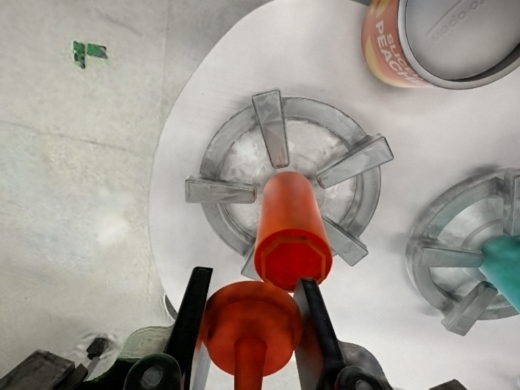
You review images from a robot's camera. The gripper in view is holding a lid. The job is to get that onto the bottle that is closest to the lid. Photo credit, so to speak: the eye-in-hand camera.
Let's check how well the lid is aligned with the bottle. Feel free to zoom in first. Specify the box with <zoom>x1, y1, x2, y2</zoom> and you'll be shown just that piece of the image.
<zoom>150, 140, 400, 390</zoom>
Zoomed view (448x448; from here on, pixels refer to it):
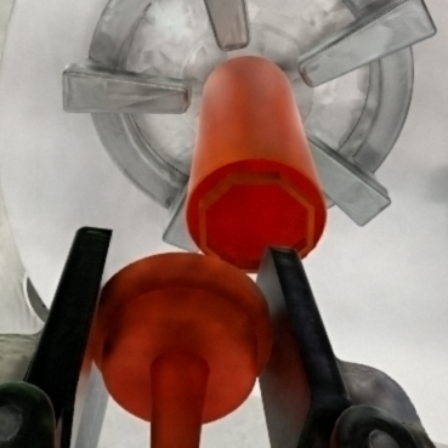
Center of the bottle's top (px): (256, 228)
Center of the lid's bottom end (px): (181, 321)
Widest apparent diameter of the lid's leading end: 177 px
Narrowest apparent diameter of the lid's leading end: 137 px
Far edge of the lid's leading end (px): (183, 386)
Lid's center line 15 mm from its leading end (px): (180, 390)
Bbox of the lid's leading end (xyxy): [92, 248, 269, 386]
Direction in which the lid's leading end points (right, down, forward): [-0.02, -0.35, 0.93]
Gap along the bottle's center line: 0.0252 m
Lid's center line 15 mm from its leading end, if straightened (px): (174, 391)
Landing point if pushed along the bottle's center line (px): (189, 240)
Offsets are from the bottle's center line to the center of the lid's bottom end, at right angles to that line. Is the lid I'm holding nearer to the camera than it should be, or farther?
It's farther than it should be.
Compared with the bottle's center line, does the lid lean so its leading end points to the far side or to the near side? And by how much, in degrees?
1 degree to the far side
